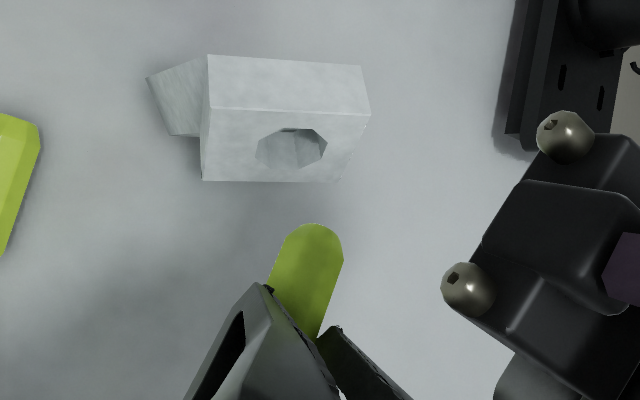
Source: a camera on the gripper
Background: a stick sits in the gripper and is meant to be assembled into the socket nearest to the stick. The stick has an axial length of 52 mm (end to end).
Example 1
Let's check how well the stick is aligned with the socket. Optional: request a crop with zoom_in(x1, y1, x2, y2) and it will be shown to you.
zoom_in(140, 60, 420, 340)
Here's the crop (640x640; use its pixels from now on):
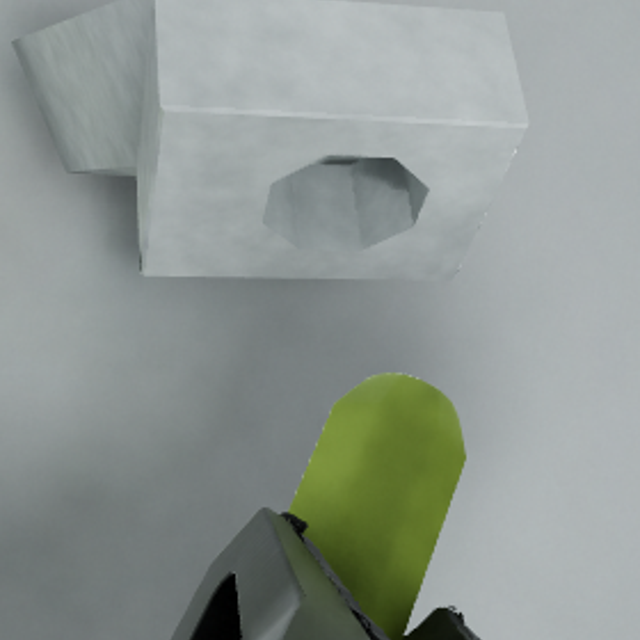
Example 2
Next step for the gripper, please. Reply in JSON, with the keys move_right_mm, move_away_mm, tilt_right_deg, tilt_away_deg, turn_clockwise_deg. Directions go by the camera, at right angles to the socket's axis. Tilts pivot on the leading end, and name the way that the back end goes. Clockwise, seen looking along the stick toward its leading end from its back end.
{"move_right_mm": -5.3, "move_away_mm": -1.2, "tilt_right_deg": 26, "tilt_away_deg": 5, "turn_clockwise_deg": 0}
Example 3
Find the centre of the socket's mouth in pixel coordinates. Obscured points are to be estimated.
(345, 205)
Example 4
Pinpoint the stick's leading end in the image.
(411, 399)
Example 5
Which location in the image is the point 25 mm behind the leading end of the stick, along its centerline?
(346, 564)
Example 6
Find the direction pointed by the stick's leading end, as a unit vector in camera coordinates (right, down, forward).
[0.32, -0.79, 0.52]
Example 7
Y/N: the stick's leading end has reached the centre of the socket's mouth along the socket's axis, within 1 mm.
no
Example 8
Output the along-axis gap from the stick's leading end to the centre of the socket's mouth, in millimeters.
32 mm
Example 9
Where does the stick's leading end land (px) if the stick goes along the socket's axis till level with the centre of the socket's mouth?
(381, 205)
